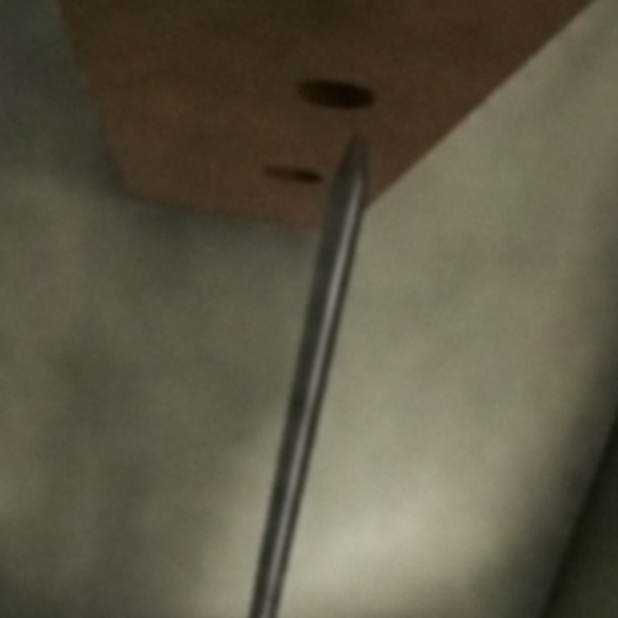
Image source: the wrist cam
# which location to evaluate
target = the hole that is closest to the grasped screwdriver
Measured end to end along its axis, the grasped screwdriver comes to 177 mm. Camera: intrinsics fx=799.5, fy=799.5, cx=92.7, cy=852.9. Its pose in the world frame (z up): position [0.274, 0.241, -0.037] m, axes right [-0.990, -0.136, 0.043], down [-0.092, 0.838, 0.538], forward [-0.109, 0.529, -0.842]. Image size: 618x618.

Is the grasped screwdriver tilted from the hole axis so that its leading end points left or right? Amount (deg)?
Left, 3 degrees

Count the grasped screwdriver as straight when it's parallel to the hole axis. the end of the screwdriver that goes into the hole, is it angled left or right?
left

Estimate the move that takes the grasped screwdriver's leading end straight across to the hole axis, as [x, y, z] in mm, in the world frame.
[4.4, 0.0, 1.7]

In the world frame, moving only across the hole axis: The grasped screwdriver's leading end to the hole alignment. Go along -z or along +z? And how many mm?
+z, 1.7 mm

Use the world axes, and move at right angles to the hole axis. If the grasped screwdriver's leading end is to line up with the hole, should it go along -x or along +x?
+x

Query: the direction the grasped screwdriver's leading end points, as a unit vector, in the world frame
[0.09, -0.98, 0.18]

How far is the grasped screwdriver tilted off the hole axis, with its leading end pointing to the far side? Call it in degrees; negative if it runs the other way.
-11

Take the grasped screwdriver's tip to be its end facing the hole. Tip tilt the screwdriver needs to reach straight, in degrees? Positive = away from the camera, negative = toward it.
+11°

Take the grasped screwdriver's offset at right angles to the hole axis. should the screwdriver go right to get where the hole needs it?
no

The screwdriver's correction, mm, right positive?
-3.9 mm

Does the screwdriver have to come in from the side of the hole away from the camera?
Yes

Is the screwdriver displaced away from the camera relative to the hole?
Yes

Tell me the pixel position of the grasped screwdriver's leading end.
(359, 134)

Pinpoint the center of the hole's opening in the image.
(332, 95)

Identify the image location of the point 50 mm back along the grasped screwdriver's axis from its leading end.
(270, 570)

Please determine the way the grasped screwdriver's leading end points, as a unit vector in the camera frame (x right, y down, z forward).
[0.05, -0.73, -0.68]

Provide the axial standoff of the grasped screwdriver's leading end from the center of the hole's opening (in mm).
2.3 mm

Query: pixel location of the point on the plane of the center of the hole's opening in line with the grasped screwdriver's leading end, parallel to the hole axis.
(366, 106)

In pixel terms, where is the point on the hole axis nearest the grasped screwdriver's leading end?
(326, 123)

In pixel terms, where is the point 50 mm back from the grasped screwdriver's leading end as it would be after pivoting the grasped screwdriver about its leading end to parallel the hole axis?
(252, 588)

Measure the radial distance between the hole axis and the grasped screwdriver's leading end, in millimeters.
4.7 mm
